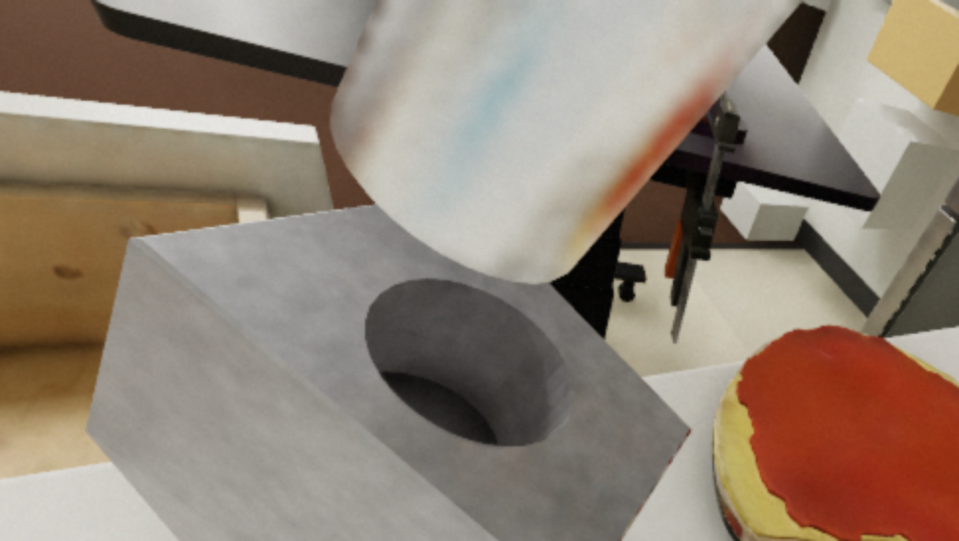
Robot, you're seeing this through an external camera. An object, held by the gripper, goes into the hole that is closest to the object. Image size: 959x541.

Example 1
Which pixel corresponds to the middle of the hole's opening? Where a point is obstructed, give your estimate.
[483, 359]
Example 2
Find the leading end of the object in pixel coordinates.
[466, 197]
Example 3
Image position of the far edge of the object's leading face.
[503, 161]
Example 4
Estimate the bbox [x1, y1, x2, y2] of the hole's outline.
[364, 279, 573, 446]
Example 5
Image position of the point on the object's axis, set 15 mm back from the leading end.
[537, 89]
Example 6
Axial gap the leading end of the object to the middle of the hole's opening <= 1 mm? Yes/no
no
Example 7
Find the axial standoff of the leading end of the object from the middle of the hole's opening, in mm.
19.5
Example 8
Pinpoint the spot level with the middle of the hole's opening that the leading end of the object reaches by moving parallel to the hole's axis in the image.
[398, 305]
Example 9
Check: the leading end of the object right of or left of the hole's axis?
left
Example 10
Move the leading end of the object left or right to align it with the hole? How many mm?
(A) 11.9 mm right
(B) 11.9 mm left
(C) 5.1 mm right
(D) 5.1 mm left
A
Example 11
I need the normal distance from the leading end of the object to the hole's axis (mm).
11.9
